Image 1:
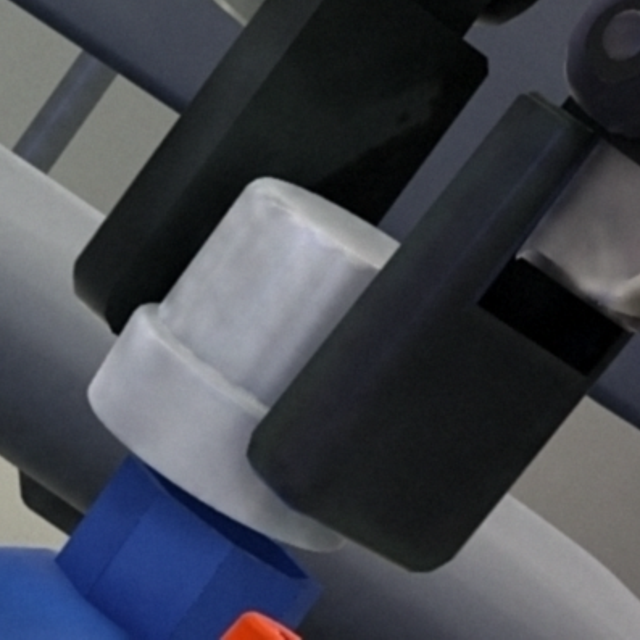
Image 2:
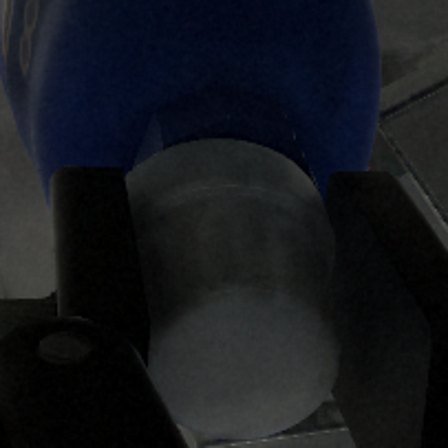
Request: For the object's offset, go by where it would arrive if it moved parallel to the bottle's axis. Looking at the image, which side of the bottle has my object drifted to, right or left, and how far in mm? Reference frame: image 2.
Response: Left, 3 mm
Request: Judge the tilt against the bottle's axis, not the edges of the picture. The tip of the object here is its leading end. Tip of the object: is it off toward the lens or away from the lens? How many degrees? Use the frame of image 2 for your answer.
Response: Toward the lens, 8°
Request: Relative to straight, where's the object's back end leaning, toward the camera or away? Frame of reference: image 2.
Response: It's leaning away from the camera.
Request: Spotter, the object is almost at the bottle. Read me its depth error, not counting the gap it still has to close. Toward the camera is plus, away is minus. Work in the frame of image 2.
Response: -2 mm
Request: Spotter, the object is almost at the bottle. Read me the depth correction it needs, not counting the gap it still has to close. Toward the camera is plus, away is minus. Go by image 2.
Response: +2 mm
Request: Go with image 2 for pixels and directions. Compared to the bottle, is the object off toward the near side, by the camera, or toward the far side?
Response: Toward the far side, 2 mm.
